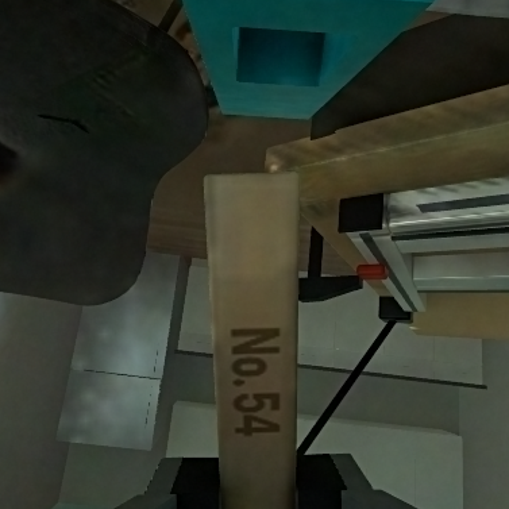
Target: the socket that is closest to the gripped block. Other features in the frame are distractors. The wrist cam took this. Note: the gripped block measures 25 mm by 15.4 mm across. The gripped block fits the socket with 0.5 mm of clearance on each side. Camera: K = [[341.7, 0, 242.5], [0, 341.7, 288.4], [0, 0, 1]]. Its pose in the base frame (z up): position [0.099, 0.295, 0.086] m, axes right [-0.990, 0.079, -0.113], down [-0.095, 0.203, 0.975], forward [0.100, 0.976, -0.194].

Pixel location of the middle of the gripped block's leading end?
[249, 177]

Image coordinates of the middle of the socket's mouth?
[284, 63]

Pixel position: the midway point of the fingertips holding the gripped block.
[256, 482]

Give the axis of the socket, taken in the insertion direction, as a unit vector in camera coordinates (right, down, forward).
[0.06, -0.95, -0.31]

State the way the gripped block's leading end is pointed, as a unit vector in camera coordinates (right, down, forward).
[-0.03, -0.97, -0.25]

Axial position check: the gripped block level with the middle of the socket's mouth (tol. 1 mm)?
no

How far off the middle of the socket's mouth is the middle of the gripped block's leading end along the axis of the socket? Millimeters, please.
18.0 mm

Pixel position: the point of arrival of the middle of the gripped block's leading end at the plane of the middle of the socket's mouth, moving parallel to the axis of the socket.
[256, 69]

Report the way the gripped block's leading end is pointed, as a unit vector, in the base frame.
[0.09, -0.45, -0.89]

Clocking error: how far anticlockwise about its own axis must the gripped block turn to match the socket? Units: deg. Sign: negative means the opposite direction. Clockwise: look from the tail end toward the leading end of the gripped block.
1

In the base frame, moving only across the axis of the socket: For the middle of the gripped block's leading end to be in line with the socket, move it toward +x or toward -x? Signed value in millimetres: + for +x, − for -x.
-5.0

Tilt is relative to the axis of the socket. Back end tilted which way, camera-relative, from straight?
Toward the camera.

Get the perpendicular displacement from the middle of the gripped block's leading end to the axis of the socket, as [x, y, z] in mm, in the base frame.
[-5.0, -3.1, 1.7]

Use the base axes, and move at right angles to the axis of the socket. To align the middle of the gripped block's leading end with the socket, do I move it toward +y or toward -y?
-y

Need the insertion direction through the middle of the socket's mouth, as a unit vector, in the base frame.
[0.00, -0.49, -0.87]

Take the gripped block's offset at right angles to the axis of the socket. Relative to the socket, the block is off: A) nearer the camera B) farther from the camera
B

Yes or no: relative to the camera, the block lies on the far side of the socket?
Yes

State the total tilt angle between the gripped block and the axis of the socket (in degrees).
6°
